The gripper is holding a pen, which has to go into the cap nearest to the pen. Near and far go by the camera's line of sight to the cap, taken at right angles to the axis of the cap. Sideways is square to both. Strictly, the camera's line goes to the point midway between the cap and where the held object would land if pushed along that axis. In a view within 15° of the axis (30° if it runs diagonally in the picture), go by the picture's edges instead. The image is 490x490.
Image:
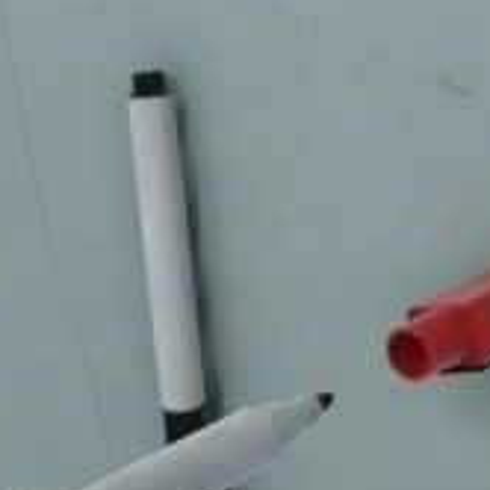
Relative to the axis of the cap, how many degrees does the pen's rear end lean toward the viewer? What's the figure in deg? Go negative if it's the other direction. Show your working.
If it were straight, the pen would be seen about 44° from end-on
It's seen about 44° from end-on
Its rear end leans 44 - 44 = 0°
So: 0
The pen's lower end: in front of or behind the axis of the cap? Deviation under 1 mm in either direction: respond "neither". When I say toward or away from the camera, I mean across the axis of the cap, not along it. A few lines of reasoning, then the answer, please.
Leading end at [331, 396], cap at [408, 354]
Gap along the axis ≈ 9.9 mm
Pushed straight in, it lands at [368, 376]
Its miss has a component of 45.3 px away from the viewer
Scale that way ≈ 4.64 px/mm
Offset = 45.3 / 4.64 = 9.8 mm
So: Behind
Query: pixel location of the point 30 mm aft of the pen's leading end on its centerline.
[202, 466]
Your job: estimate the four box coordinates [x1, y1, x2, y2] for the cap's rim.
[389, 332, 427, 377]
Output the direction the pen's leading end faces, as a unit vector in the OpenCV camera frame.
[0.63, -0.22, 0.75]
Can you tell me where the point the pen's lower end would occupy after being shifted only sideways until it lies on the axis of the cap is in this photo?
[370, 374]
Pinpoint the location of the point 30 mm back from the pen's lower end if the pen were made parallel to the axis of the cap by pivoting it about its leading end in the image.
[200, 465]
